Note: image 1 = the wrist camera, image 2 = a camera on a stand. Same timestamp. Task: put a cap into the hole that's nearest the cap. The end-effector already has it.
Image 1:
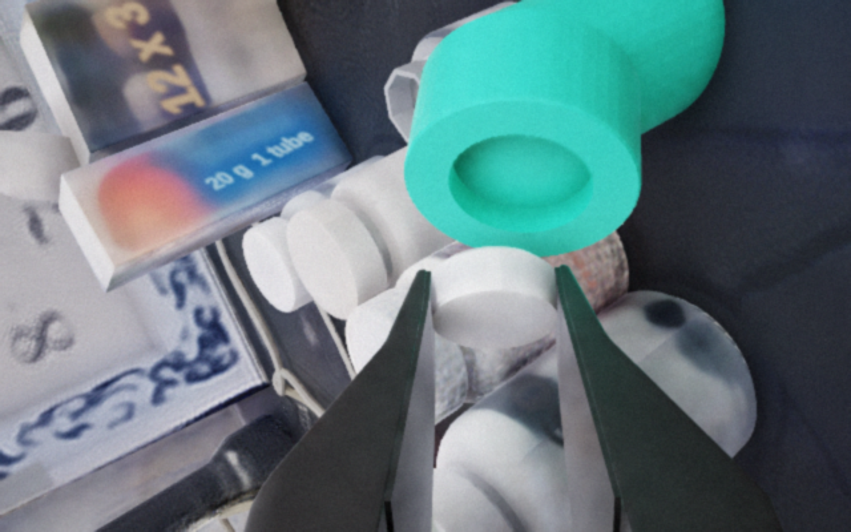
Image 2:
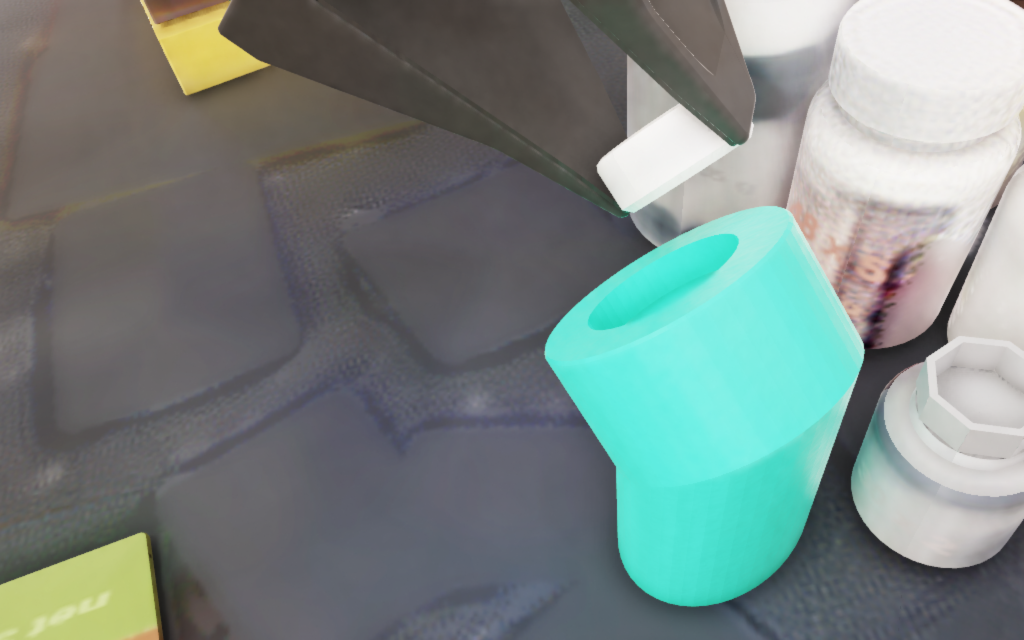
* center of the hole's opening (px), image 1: (520, 186)
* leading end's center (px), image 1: (492, 276)
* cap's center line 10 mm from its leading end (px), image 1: (494, 318)
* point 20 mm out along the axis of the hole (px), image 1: (512, 264)
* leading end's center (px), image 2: (691, 175)
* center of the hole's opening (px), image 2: (660, 280)
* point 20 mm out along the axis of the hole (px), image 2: (601, 183)
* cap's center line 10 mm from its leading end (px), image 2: (661, 128)
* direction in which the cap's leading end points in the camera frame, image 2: [0.54, 0.84, 0.04]
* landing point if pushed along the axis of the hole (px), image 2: (722, 229)
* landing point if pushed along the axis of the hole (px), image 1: (496, 234)
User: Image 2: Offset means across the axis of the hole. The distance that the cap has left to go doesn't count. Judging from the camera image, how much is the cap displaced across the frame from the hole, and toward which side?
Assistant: 14 mm toward the right
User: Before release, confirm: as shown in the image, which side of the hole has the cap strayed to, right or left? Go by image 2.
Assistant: Right
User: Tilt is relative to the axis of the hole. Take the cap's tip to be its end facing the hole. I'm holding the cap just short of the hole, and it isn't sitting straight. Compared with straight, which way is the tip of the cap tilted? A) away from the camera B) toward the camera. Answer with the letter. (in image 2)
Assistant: B
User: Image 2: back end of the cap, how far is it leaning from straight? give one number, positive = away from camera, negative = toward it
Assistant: +9°
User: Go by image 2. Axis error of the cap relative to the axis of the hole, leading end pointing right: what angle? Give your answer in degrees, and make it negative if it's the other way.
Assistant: +2
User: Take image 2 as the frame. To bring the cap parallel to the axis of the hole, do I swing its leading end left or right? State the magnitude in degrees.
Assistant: left, 2°
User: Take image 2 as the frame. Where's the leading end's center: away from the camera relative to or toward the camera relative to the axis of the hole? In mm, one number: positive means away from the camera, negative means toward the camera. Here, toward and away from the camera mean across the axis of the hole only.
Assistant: +10
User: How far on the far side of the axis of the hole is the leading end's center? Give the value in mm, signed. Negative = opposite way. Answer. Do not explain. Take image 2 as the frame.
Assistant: +10
